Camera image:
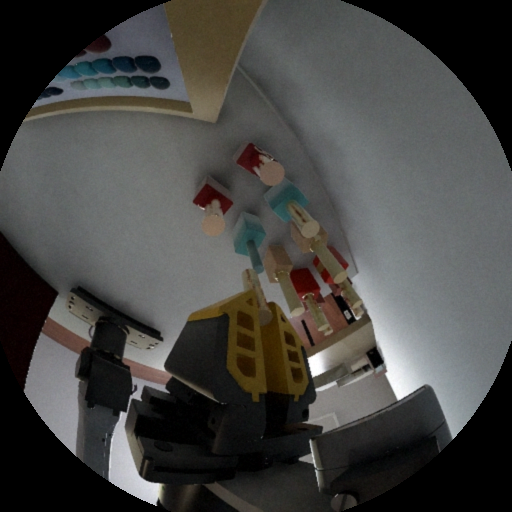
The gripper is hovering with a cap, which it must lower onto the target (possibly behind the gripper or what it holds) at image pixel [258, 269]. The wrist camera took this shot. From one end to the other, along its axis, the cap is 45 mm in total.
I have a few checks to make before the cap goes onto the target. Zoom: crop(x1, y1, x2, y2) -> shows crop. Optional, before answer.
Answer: crop(200, 220, 300, 320)
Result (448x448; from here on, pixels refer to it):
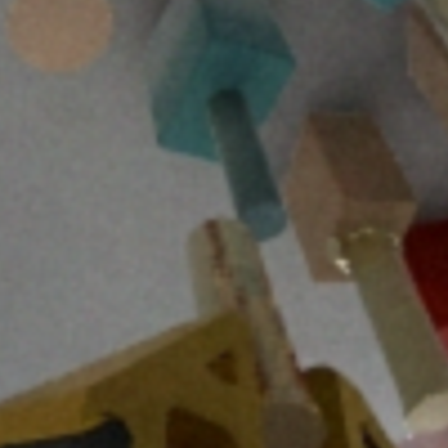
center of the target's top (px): [264, 222]
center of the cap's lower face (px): [220, 247]
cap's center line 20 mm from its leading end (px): [239, 322]
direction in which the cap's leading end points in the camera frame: [-0.18, -0.49, 0.85]
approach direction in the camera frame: [-0.20, -0.61, 0.77]
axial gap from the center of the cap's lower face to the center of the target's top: 5.6 mm
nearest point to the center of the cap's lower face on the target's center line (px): [271, 243]
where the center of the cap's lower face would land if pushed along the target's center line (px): [214, 225]
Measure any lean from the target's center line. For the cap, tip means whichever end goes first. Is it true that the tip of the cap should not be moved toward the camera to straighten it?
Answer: No
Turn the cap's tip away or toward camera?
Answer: toward
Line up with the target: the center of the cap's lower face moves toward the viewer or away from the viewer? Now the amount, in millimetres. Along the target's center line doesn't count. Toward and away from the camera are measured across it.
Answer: 2.6 mm away
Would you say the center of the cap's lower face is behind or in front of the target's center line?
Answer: in front
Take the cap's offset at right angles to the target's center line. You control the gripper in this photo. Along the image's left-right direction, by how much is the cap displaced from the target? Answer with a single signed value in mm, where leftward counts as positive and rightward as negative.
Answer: +8.6 mm
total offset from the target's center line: 9.0 mm
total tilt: 8°
